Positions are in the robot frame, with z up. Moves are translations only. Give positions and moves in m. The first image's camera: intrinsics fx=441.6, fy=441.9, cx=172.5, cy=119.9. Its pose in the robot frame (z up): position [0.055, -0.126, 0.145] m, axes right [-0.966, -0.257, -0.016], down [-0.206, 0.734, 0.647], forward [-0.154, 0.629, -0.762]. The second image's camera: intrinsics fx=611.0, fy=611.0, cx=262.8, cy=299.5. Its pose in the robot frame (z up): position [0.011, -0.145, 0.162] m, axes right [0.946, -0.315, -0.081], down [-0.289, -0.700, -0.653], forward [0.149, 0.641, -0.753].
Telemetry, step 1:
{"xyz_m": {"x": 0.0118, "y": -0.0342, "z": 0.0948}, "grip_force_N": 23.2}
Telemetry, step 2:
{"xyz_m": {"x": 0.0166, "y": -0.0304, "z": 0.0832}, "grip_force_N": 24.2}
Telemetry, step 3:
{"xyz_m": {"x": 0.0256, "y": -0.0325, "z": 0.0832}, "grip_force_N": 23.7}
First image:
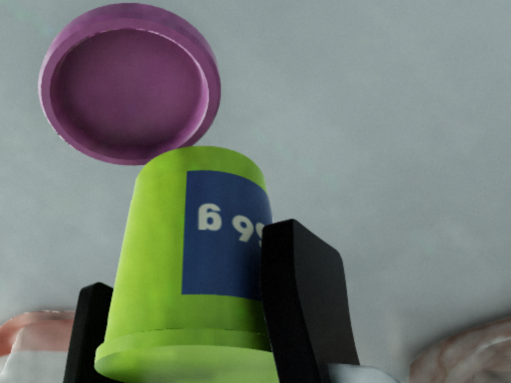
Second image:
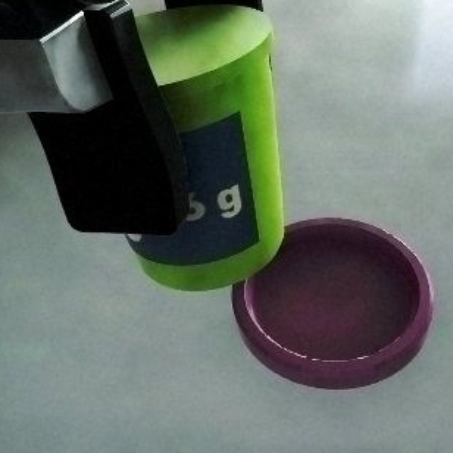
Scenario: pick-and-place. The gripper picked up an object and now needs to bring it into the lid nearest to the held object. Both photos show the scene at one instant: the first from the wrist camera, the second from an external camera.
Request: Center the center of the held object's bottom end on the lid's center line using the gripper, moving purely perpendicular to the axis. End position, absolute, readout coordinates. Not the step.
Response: {"x": 0.0498, "y": -0.0486, "z": 0.0832}
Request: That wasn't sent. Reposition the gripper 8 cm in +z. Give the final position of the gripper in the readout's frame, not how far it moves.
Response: {"x": 0.0256, "y": -0.0325, "z": 0.1632}
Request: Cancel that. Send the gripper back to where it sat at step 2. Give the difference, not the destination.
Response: {"x": -0.0090, "y": 0.0021, "z": 0.0000}
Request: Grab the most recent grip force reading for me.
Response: 23.7 N
